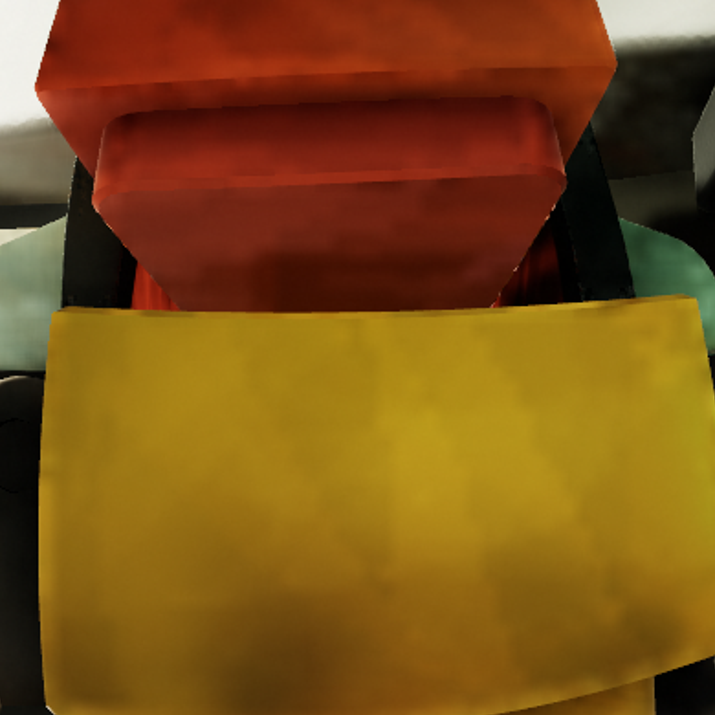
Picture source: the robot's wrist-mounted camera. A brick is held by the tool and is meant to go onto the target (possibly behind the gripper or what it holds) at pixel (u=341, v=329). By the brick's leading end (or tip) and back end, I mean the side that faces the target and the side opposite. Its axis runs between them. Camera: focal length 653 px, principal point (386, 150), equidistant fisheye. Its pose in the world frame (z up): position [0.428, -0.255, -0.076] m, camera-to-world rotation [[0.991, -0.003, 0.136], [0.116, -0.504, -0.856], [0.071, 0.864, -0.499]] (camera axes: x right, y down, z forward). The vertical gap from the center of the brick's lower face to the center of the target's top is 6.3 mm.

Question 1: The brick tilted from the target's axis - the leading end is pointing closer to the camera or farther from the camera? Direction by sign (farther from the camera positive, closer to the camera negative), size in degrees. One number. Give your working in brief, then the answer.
If it were straight, the brick would be seen about 82° from end-on
It's seen about 83° from end-on
Its back end leans 83 - 82 = 1° farther from the camera, so its leading end points closer to the camera
Answer: -1
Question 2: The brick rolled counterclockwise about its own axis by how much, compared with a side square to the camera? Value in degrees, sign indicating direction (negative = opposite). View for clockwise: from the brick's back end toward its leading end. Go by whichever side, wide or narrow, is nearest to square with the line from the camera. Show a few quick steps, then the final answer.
Across its leading end, its midline runs from (169, 399) to (514, 390)
Square to the camera, that would run from (172, 400) to (518, 388)
So it's rolled about 5° clockwise
Answer: -5
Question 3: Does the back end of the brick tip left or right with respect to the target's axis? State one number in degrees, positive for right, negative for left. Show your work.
Leading end at (345, 400)
20 mm back along its center line: (357, 615)
If it were straight, that would be at (360, 616)
The difference has a component of 2.4 px left
At about 11.65 px/mm, that's 2.4 / 11.65 = 0.2 mm
Its back end leans asin(0.2 / 20) = 1° that way, so its leading end points right
Answer: -1
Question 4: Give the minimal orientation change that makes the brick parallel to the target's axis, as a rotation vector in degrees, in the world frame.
[-1, 1, 0]
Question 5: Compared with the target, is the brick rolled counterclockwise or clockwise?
clockwise
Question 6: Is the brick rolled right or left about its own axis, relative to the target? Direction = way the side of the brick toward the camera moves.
right
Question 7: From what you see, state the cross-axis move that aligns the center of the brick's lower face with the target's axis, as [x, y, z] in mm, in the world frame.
[-0.2, 2.0, 0.0]
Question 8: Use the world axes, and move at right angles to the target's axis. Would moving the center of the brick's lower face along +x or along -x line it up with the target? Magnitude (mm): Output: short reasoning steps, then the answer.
Move right ≈ 0.0 mm, along [1.00, 0.06, 0.00]
Move farther from the camera ≈ -2.0 mm, along [0.06, -1.00, 0.00]
x: 0.0 × 1.0 + -2.0 × 0.06 = -0.1 mm
Answer: -x, 0.1 mm
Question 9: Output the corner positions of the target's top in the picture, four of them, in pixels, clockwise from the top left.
(66, 188), (590, 165), (449, 376), (245, 386)
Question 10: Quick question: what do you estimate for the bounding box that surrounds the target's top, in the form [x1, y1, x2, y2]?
[66, 165, 590, 386]
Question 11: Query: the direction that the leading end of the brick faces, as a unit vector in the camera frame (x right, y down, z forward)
[-0.06, -0.87, 0.48]
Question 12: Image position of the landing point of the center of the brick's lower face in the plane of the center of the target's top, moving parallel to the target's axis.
(342, 334)
